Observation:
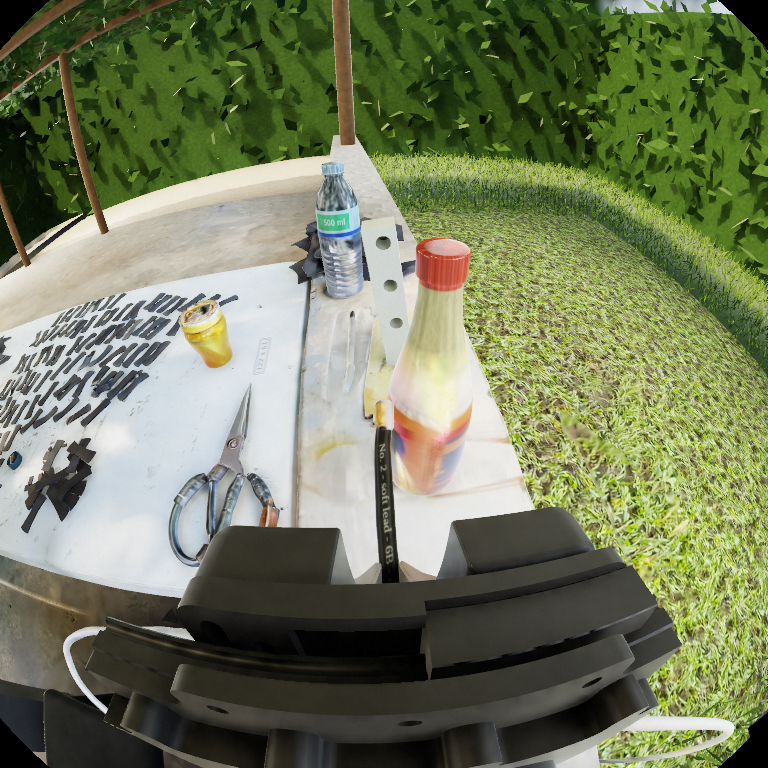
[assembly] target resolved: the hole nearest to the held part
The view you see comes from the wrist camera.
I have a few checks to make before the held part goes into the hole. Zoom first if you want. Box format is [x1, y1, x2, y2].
[190, 230, 480, 520]
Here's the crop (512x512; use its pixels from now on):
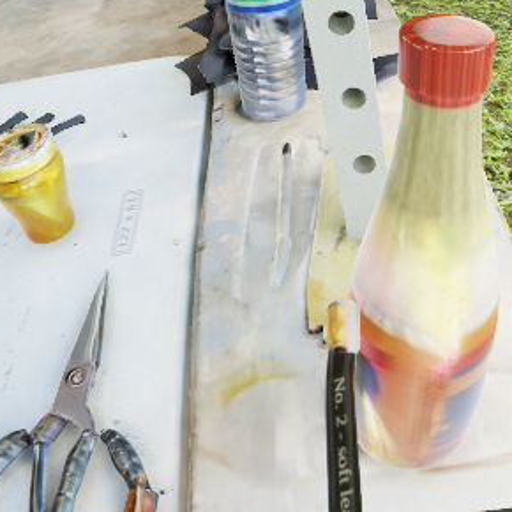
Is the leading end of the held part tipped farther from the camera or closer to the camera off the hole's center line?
Farther
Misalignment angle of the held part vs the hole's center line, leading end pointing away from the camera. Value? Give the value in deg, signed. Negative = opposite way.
3
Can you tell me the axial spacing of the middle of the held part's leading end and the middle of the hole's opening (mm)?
153.3 mm
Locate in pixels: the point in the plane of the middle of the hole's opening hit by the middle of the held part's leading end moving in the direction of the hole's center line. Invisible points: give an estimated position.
(338, 98)
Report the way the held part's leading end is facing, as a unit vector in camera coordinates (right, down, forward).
[-0.03, -0.67, 0.74]
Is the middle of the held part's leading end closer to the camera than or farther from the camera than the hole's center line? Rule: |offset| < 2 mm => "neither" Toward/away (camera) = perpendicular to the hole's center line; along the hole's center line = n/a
neither
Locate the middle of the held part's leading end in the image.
(343, 309)
